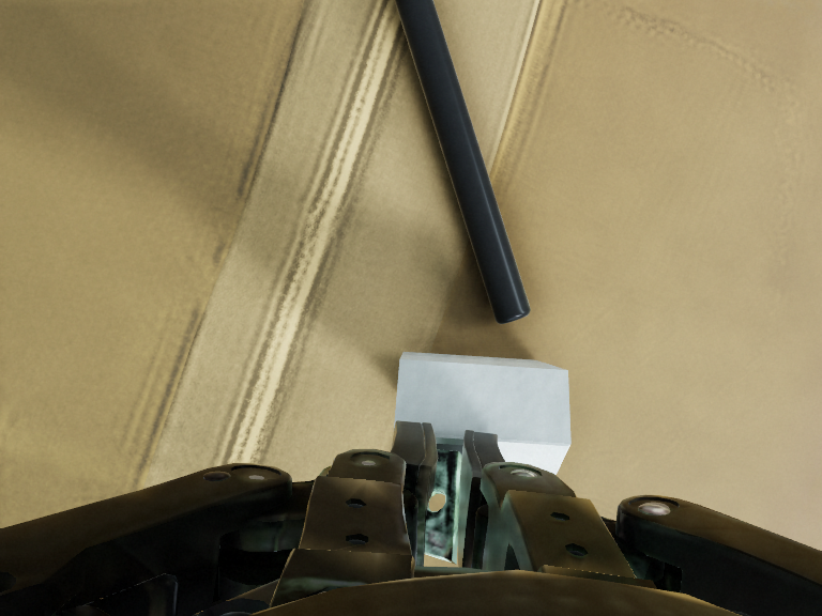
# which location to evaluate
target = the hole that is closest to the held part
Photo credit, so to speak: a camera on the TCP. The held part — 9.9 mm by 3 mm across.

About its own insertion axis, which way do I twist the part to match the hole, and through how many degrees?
Clockwise, through 20.3 degrees.

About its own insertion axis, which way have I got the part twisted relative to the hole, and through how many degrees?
Counterclockwise, through 20.3 degrees.

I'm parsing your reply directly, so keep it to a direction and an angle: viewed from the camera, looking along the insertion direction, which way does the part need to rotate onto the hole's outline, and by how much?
clockwise 20.3°

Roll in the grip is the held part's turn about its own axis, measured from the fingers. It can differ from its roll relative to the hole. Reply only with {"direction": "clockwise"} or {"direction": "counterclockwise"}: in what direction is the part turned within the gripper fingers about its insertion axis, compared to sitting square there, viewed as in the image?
{"direction": "counterclockwise"}

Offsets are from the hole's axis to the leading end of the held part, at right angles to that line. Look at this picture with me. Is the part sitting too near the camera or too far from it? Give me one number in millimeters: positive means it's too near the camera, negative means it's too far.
+2.7 mm

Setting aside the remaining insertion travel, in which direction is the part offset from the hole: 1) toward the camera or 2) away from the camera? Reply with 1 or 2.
1
